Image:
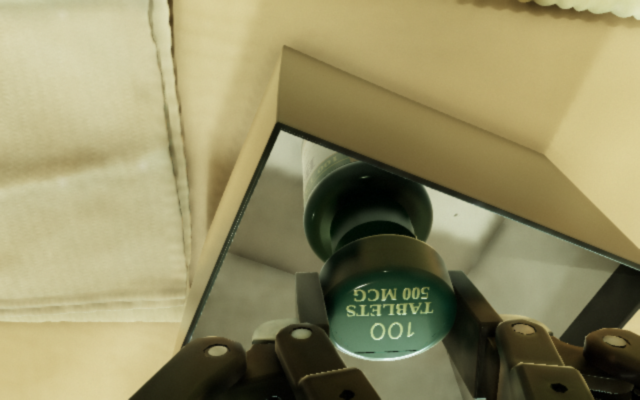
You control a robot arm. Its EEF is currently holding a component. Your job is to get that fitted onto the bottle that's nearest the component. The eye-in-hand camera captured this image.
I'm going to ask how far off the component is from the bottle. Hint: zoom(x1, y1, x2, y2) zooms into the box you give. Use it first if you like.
zoom(250, 130, 520, 400)
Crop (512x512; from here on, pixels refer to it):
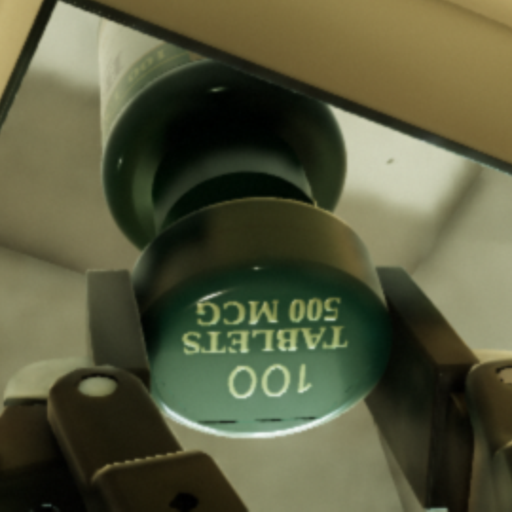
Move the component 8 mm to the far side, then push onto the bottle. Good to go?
No. Tilt the component's tail end 3° right and 9° to the near side, pivoting on its leading end. Then make that move, and slide it straight on.
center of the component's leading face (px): [250, 287]
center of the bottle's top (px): [240, 243]
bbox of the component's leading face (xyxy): [128, 195, 373, 366]
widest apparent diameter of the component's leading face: 246 px
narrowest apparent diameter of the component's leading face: 171 px
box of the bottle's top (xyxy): [157, 170, 324, 310]
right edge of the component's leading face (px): [373, 265]
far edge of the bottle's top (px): [256, 308]
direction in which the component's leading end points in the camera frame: [-0.02, -0.61, 0.79]
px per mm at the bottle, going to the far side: 4.5
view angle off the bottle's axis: 35°
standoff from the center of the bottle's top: 23 mm
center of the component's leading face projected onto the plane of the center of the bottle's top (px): [232, 208]
